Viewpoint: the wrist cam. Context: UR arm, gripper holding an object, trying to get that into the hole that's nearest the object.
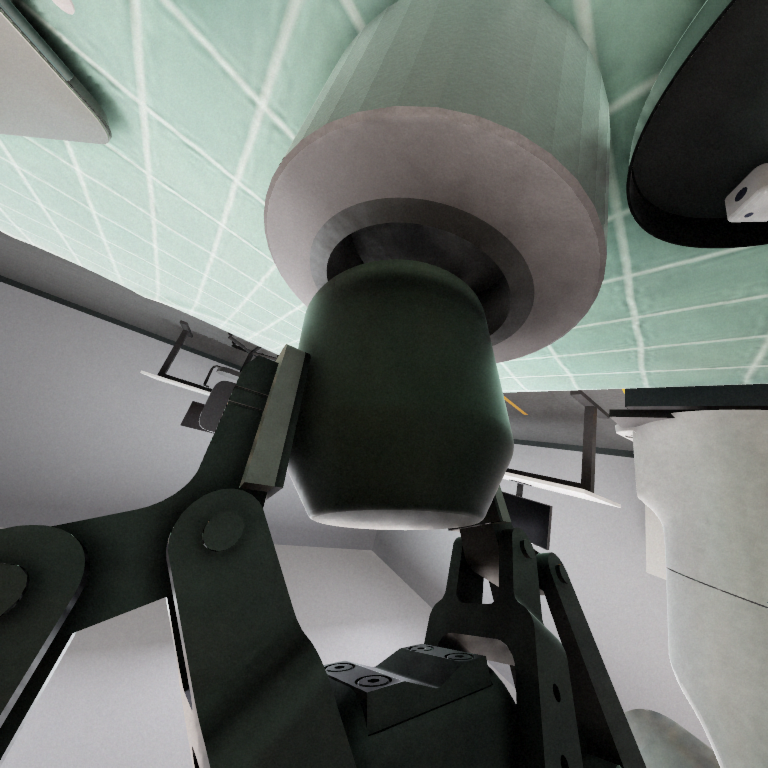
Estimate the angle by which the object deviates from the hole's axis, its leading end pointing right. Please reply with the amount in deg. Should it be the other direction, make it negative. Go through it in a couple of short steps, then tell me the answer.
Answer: Leading end at (393, 346)
50 mm back along its center line: (394, 460)
If it were straight, that would be at (359, 462)
The difference has a component of 31.1 px right
At about 2.88 px/mm, that's 31.1 / 2.88 = 10.8 mm
Its back end leans asin(10.8 / 50) = 12° that way, so its leading end points left
=> -12
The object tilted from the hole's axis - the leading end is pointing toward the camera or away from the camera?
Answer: away
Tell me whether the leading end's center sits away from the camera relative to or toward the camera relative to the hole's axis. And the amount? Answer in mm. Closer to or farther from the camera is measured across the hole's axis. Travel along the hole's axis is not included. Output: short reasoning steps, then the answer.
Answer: Leading end at (393, 346), hole at (412, 305)
Gap along the axis ≈ 18.7 mm
Pushed straight in, it lands at (404, 310)
Its miss has a component of 6.7 px away from the camera
Scale that way ≈ 1.32 px/mm
Offset = 6.7 / 1.32 = 5.1 mm
=> away, 5.1 mm
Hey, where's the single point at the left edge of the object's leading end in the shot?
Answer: (303, 334)
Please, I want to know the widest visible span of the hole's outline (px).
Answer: 188 px
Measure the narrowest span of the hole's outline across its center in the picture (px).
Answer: 120 px
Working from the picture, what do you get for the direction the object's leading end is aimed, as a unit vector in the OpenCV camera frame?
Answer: [0.02, -0.82, 0.58]
